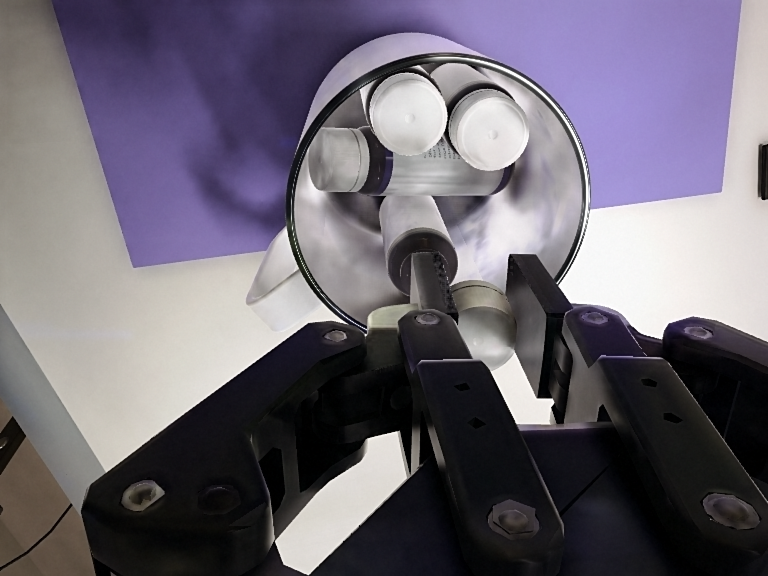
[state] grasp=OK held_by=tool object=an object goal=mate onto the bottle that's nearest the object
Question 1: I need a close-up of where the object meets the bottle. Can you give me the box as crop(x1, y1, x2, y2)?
crop(360, 190, 560, 390)
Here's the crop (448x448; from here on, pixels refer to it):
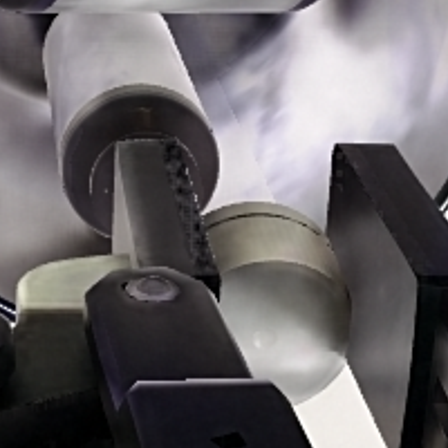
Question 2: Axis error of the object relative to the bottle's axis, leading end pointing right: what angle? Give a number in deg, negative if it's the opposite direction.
2
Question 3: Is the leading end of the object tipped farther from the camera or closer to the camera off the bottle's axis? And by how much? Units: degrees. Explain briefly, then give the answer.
If it were straight, the object would be seen about 29° from end-on
It's seen about 33° from end-on
Its tail end leans 33 - 29 = 4° farther from the camera, so its leading end points closer to the camera
So: 4 degrees closer
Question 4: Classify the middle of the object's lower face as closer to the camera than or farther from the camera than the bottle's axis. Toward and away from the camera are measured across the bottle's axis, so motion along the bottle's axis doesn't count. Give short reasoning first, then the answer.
Leading end at [246, 278], bottle at [147, 195]
Gap along the axis ≈ 35.3 mm
Pushed straight on, it lands at [204, 167]
Its miss has a component of 8.0 px closer to the camera
Scale that way ≈ 6.35 px/mm
Offset = 8.0 / 6.35 = 1.3 mm
So: Closer
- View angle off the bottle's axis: 24 degrees
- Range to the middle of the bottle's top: 20.9 cm
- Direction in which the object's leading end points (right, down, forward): [-0.04, -0.48, 0.87]
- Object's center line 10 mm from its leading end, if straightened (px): [261, 317]
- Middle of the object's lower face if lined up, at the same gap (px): [180, 309]
